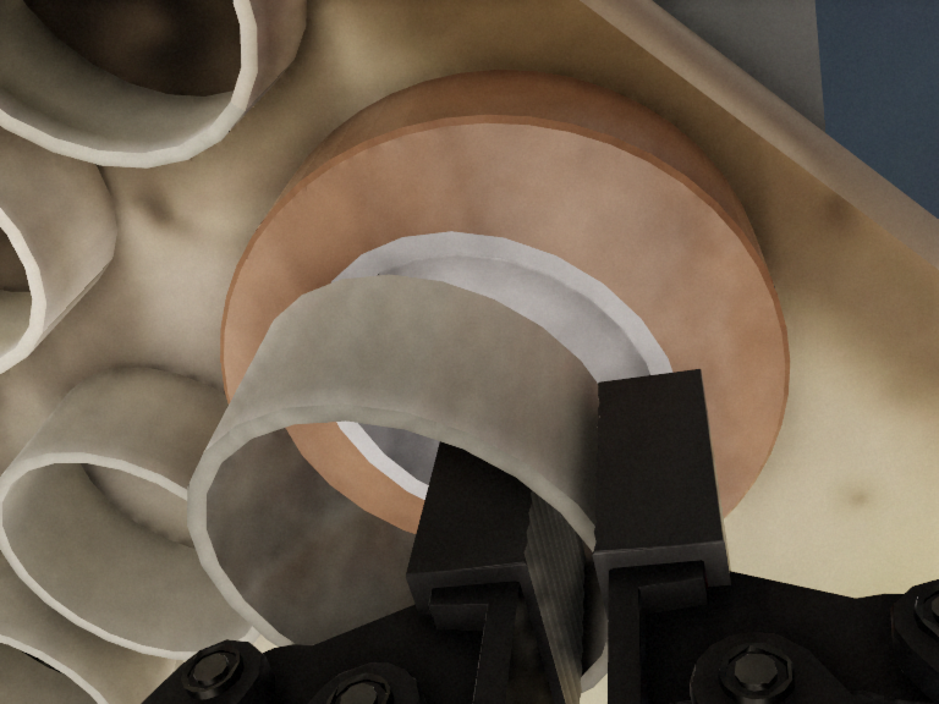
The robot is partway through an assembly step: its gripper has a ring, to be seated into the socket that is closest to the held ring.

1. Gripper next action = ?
Tilt the ring's rear end 2° towards the camera, pivoting on its leading end. Move the ring 4.6 mm right and 4.7 mm away from the camera. Then slide it straight in.

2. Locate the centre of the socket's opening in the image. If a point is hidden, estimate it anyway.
(497, 394)

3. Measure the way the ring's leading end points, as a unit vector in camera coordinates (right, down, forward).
[0.11, -0.54, 0.84]

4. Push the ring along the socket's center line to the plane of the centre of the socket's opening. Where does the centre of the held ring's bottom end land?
(458, 348)

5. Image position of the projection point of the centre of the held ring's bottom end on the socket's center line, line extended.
(487, 478)
